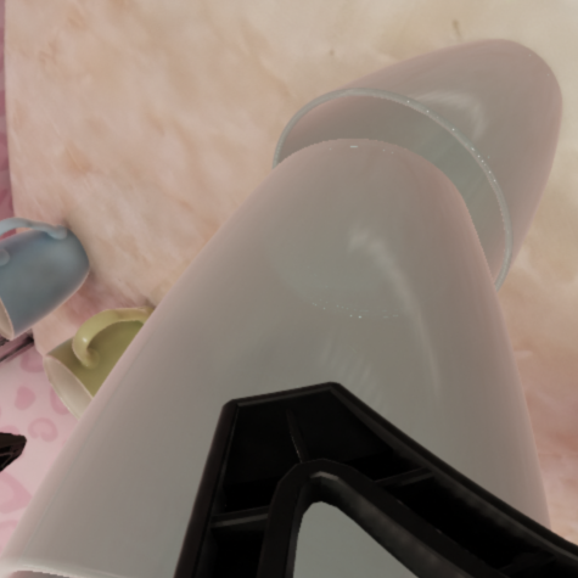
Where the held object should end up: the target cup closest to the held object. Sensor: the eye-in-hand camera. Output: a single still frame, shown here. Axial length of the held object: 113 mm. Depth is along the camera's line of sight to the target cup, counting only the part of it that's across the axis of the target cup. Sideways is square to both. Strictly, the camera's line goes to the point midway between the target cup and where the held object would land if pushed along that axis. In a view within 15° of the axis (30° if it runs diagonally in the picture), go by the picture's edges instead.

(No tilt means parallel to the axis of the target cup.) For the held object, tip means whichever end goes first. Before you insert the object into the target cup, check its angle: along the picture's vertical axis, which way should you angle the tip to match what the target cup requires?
Down

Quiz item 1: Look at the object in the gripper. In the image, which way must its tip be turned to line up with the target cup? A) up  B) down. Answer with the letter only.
B

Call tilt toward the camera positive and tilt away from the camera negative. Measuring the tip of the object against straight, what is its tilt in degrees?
-12°

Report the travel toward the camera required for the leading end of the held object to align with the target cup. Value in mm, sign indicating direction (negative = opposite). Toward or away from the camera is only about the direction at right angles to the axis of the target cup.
-6.9

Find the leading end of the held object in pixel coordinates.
(361, 232)

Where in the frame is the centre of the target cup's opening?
(379, 220)

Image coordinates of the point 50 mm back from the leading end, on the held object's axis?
(332, 377)

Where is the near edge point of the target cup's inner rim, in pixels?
(460, 142)

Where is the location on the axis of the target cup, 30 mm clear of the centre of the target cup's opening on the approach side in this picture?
(323, 273)

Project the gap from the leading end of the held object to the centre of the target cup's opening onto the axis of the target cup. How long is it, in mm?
16.6 mm

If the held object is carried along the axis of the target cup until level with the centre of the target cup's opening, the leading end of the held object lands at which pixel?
(390, 205)

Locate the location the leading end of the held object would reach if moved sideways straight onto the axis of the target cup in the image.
(350, 247)

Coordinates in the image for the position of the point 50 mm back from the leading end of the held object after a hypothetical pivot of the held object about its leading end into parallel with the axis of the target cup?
(241, 343)
